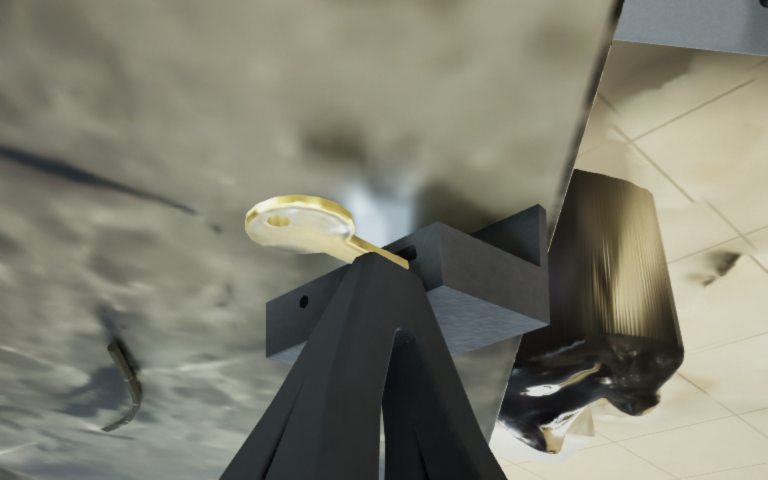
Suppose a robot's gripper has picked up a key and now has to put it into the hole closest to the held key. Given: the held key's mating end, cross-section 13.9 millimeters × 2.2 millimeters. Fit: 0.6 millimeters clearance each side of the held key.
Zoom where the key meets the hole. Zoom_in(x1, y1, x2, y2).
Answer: zoom_in(200, 80, 600, 480)
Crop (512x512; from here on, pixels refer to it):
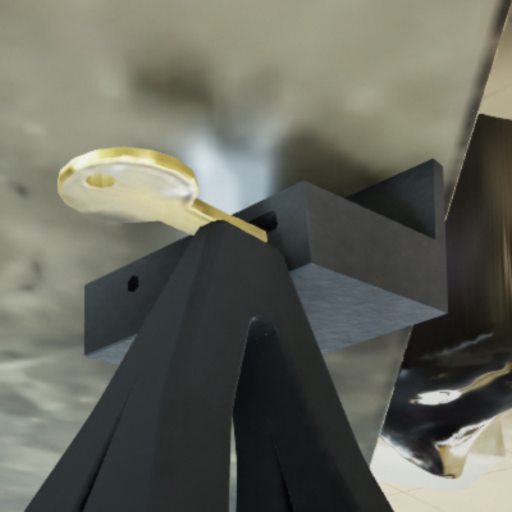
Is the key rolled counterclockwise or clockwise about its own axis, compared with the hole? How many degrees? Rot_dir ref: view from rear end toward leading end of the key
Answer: 1° clockwise
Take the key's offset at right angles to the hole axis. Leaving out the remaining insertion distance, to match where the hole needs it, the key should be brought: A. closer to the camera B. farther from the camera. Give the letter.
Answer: B
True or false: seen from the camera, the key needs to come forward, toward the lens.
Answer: False
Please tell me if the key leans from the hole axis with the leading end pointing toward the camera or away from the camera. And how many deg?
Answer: 1° toward
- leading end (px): x=253, y=243
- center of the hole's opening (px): x=242, y=233
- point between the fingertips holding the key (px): x=240, y=234
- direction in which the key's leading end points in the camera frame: [0.69, 0.33, 0.65]
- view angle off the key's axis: 48°
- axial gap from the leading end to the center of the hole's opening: 5.1 mm
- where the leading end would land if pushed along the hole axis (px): x=275, y=251
